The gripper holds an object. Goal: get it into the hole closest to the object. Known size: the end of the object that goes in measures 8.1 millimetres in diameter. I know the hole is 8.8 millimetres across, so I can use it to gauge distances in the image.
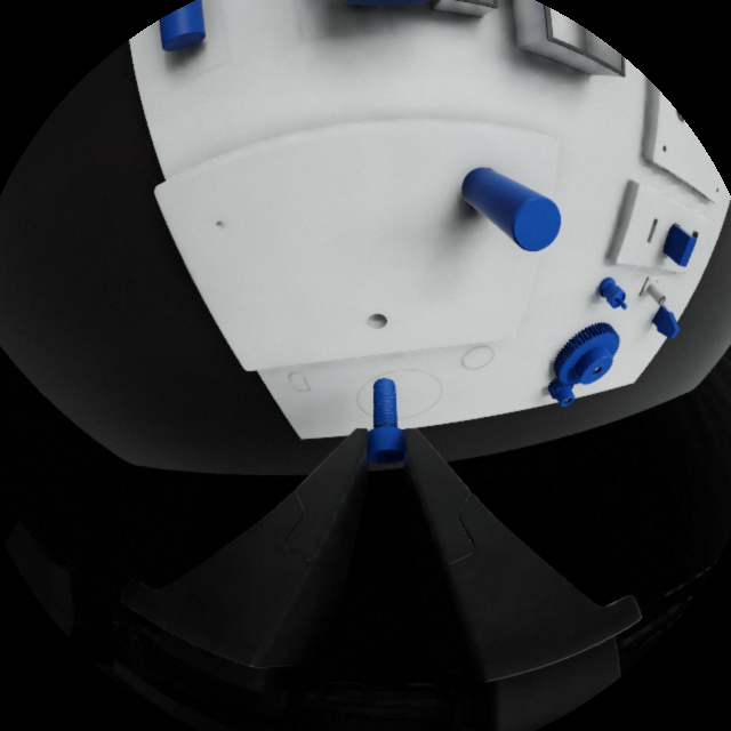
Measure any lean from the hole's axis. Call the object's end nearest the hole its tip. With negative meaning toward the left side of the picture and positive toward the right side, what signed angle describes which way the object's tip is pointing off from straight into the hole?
+5°
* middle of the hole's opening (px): (377, 322)
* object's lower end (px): (384, 384)
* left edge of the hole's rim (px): (367, 323)
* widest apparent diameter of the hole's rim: 20 px
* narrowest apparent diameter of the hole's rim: 15 px
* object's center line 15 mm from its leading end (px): (385, 420)
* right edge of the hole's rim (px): (386, 320)
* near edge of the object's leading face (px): (383, 378)
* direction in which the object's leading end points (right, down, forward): [0.02, -0.76, 0.65]
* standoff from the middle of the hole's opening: 36 mm
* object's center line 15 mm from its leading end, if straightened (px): (389, 420)
